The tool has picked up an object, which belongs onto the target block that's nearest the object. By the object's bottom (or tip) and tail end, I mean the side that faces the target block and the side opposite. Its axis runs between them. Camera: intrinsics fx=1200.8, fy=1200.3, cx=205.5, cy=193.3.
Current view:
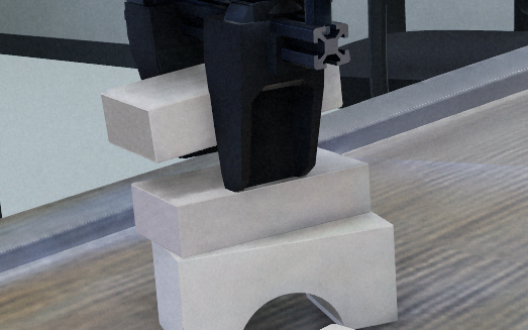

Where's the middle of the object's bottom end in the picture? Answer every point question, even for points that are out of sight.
(226, 125)

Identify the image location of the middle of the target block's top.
(250, 173)

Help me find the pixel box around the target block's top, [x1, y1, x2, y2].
[129, 144, 371, 206]

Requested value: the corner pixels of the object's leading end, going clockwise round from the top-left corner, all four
(107, 143), (286, 91), (344, 106), (157, 164)

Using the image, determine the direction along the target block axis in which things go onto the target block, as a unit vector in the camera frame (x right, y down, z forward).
[0.08, 0.96, 0.27]

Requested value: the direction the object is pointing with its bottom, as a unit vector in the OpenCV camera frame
[0.13, 0.93, 0.33]

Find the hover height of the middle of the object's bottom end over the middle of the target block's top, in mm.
13.2

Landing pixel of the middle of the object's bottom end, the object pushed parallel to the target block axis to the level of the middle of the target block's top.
(230, 170)

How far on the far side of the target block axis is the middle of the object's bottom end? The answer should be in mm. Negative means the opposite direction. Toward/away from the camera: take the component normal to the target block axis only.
4.4

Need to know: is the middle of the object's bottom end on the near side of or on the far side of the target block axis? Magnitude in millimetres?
4.4 mm to the far side

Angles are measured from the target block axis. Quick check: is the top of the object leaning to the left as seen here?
Yes.

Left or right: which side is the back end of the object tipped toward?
Left

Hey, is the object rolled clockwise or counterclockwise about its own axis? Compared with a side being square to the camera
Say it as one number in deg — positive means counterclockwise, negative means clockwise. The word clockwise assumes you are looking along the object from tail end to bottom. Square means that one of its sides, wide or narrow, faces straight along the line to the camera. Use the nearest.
30.0

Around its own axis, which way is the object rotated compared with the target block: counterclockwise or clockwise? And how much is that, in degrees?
2.7° counterclockwise

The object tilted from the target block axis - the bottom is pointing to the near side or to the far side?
Far side
